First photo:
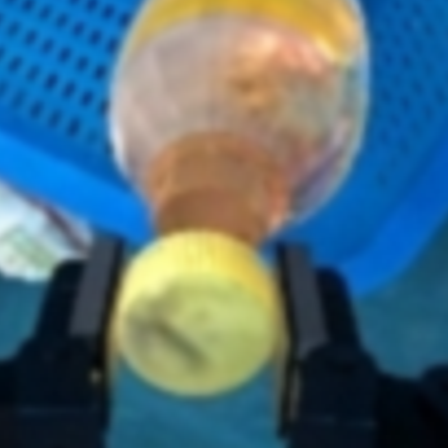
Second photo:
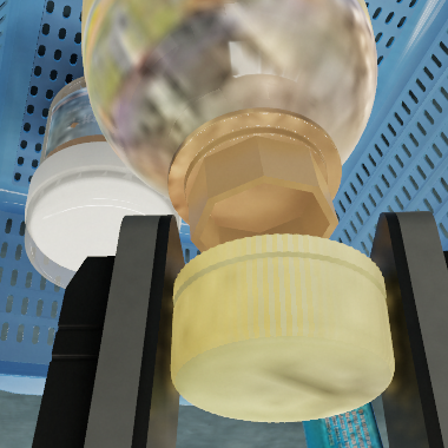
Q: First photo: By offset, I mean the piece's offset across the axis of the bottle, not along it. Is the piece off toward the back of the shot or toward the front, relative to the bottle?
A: Toward the back
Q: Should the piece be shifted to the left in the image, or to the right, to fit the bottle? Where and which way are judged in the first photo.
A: It should be shifted to the left.
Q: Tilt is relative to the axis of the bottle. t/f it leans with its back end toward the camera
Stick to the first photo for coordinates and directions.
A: true
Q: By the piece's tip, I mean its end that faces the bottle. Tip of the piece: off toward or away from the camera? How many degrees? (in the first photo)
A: Away, 9°
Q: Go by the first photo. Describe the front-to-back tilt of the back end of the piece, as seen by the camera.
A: Leaning toward the camera
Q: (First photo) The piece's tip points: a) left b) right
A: a
